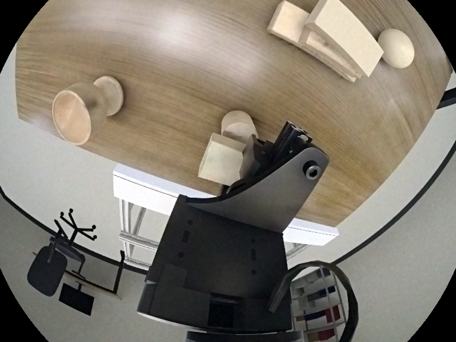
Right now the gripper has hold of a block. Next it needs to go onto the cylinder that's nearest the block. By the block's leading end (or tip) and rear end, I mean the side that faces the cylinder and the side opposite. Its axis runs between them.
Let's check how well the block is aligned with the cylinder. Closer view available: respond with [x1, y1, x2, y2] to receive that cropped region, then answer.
[160, 60, 310, 210]
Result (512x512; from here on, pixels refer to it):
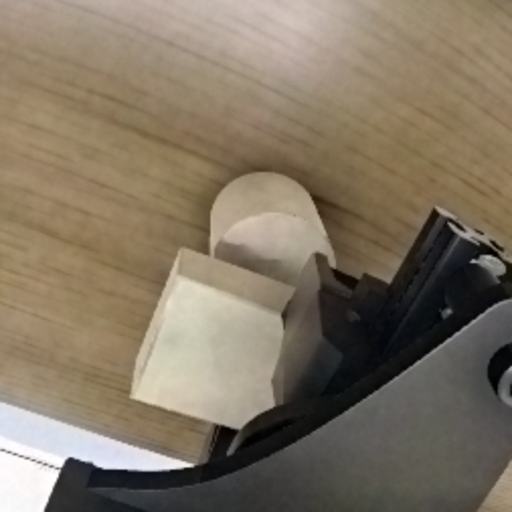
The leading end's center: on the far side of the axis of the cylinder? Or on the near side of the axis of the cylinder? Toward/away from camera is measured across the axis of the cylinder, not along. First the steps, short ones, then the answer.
Leading end at (285, 349), cylinder at (273, 270)
Gap along the axis ≈ 14.2 mm
Pushed straight on, it lands at (280, 315)
Its miss has a component of 44.7 px to the far side
Scale that way ≈ 3.56 px/mm
Offset = 44.7 / 3.56 = 12.6 mm
So: Far side
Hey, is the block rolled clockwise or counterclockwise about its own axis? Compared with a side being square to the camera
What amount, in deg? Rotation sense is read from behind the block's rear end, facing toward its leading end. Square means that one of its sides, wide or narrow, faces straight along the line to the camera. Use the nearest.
Clockwise, 34°
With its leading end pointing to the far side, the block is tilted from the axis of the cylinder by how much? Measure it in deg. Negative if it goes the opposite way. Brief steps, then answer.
If it were straight, the block would be seen about 37° from end-on
It's seen about 34° from end-on
Its rear end leans 37 - 34 = 3° to the near side, so its leading end points to the far side
So: 3
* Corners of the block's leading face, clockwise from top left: (180, 245), (430, 339), (366, 432), (136, 360)
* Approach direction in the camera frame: [-0.03, -0.63, 0.77]
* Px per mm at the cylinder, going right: 4.3
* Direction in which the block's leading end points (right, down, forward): [-0.02, -0.59, 0.81]
